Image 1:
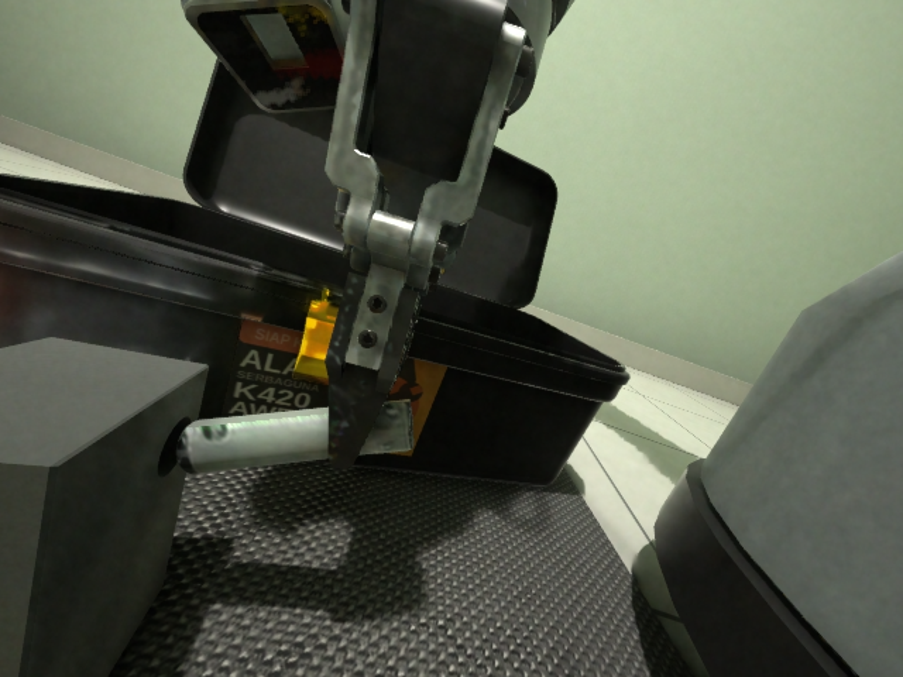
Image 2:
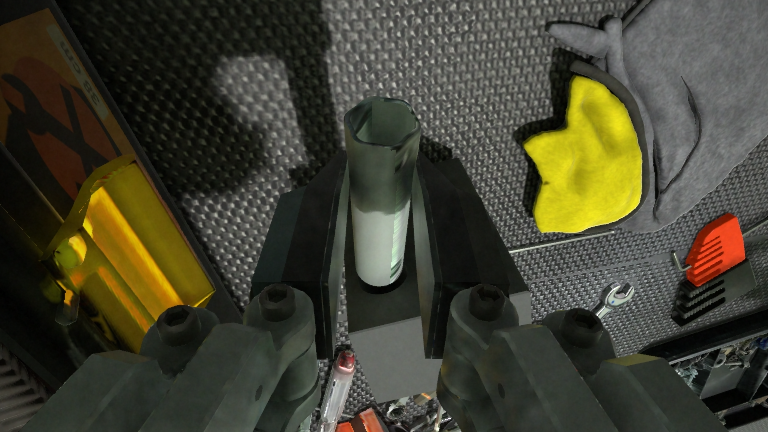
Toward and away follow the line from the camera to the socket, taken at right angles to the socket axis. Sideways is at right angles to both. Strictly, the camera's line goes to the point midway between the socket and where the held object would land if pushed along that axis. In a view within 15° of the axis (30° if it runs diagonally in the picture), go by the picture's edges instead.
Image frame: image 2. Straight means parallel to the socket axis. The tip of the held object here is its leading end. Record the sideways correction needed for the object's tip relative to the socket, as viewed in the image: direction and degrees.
Right, 8.5°
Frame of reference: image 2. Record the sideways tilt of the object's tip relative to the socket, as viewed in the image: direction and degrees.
Left, 8.5°
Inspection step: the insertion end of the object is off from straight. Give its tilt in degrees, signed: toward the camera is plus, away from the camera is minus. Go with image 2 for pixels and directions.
-22.3°
